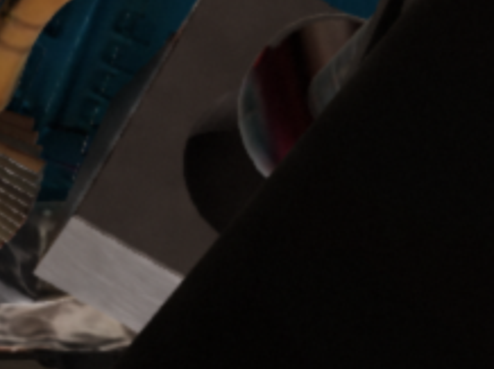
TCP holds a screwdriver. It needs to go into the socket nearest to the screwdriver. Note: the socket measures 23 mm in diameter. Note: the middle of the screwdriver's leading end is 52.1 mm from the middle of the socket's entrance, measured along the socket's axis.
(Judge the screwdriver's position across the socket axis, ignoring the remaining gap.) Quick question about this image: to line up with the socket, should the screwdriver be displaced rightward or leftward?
It should be displaced rightward.

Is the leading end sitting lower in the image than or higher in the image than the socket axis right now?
Lower

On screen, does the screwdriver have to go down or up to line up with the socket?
Up

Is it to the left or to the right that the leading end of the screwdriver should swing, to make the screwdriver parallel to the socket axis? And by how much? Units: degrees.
0°
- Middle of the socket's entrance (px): (265, 165)
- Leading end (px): (325, 116)
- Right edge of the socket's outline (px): (346, 170)
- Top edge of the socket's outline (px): (268, 84)
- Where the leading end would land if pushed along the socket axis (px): (229, 201)
